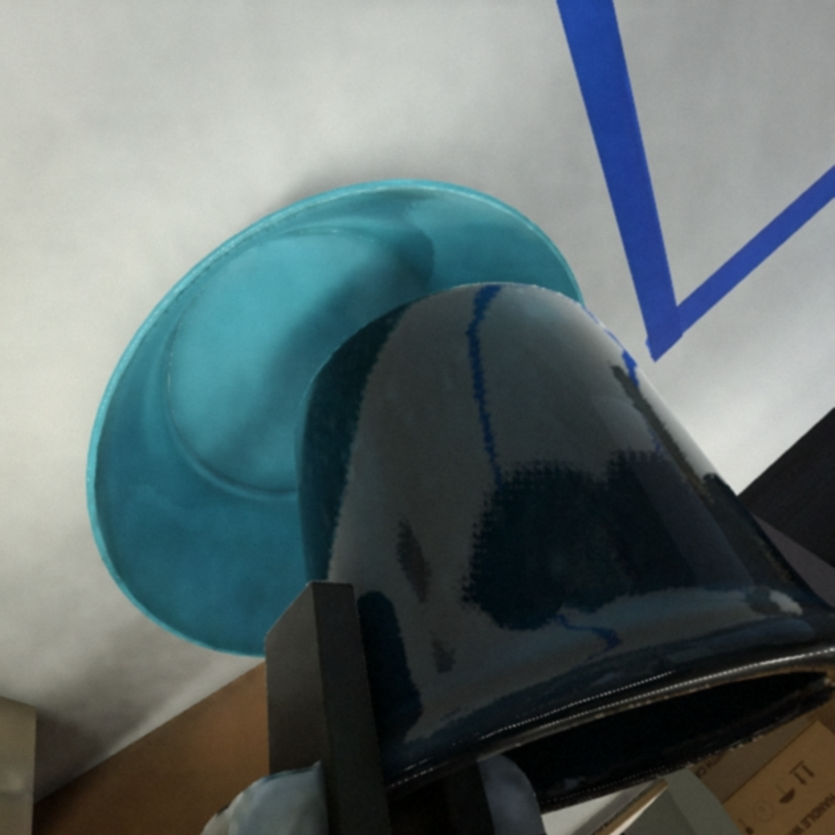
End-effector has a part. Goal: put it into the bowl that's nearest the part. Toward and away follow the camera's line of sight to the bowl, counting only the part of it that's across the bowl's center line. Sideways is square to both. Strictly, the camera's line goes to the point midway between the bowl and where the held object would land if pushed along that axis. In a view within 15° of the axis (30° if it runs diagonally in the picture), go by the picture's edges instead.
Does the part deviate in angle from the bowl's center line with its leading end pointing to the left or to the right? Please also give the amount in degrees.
Right, 19°
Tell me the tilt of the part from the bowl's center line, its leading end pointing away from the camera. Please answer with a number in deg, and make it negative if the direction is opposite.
-3
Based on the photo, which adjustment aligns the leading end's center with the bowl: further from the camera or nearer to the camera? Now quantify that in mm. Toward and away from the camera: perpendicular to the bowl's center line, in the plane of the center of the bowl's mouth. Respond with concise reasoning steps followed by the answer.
Leading end at (457, 418), bowl at (387, 465)
Gap along the axis ≈ 18.0 mm
Pushed straight in, it lands at (427, 391)
Its miss has a component of 26.9 px nearer to the camera
Scale that way ≈ 2.25 px/mm
Offset = 26.9 / 2.25 = 12.0 mm
Answer: Further, 12.0 mm
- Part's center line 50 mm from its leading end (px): (515, 569)
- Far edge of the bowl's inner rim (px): (489, 562)
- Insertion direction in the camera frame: [-0.46, -0.49, 0.74]
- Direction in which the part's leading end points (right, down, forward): [-0.22, -0.72, 0.66]
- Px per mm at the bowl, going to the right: 3.0
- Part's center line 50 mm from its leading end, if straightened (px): (571, 524)
